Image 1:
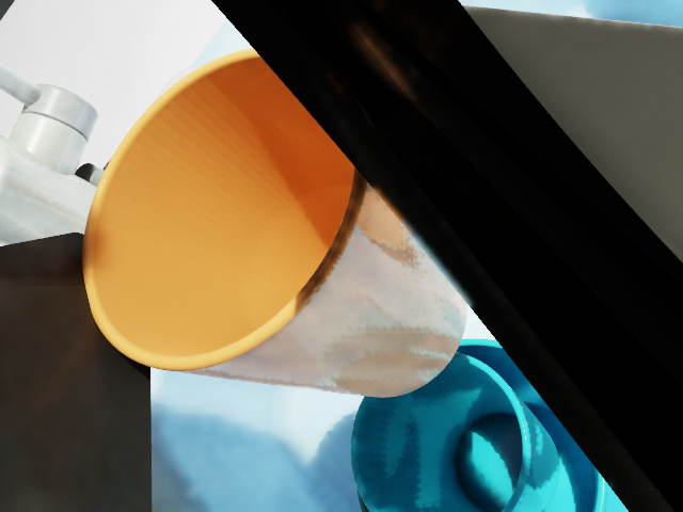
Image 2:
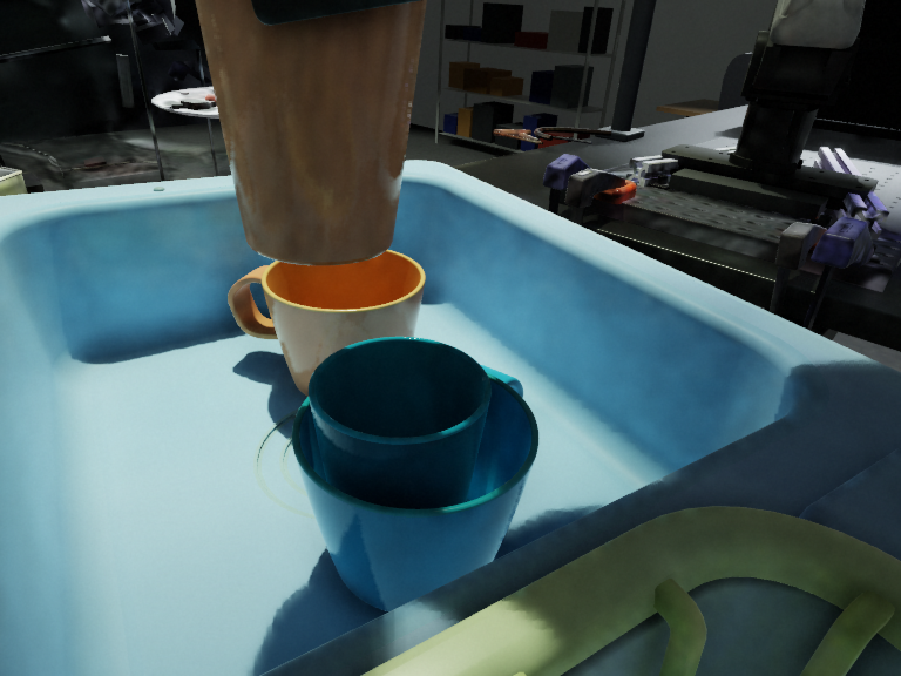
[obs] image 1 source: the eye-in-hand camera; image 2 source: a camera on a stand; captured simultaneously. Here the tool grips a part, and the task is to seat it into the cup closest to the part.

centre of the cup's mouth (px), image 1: (432, 443)
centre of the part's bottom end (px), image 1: (389, 315)
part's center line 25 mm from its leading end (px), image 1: (323, 271)
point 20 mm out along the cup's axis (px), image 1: (391, 432)
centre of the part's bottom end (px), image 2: (321, 241)
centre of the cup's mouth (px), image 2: (400, 381)
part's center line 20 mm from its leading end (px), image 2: (318, 144)
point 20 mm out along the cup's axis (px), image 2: (401, 302)
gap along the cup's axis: 2.89 cm
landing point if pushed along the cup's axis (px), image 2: (328, 356)
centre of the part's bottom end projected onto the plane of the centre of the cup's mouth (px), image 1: (446, 351)

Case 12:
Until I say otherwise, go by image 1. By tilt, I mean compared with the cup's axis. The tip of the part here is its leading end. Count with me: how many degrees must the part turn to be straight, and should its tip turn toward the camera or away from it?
2.4 degrees, toward the camera.

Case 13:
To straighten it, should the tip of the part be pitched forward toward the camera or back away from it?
The tip should be pitched forward toward the camera.

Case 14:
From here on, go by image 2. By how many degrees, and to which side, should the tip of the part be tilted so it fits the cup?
1.6° to the right

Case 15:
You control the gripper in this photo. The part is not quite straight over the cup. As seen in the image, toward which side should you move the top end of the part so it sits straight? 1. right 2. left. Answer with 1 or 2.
2
